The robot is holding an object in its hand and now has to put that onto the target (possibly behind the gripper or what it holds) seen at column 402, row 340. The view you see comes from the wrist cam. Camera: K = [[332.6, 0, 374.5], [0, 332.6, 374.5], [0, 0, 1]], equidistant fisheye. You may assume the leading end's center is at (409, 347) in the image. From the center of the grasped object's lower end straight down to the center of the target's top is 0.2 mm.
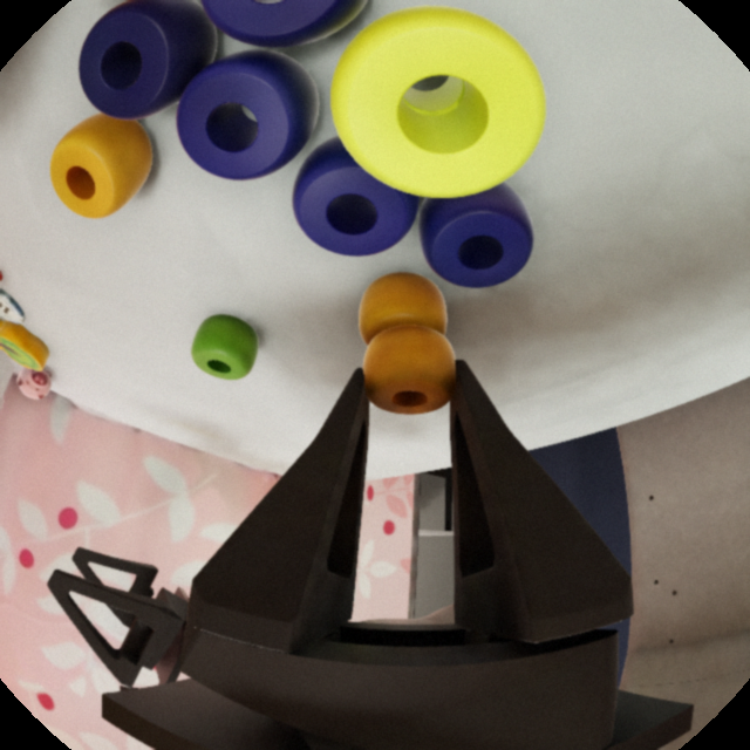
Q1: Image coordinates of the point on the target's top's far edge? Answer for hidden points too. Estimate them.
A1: (402, 361)
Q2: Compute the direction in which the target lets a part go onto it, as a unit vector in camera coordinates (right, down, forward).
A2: [0.06, -0.87, 0.48]
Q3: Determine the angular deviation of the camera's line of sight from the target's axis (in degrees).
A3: 55°
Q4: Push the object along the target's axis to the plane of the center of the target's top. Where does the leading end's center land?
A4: (409, 346)
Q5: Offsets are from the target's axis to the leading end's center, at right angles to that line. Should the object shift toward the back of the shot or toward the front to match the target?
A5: Toward the front
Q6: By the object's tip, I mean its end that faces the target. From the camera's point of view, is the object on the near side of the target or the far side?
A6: The far side.
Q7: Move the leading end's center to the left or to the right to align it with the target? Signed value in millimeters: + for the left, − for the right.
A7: +2.3
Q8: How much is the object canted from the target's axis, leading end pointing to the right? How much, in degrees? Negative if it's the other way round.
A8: -1
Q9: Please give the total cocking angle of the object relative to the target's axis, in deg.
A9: 1°
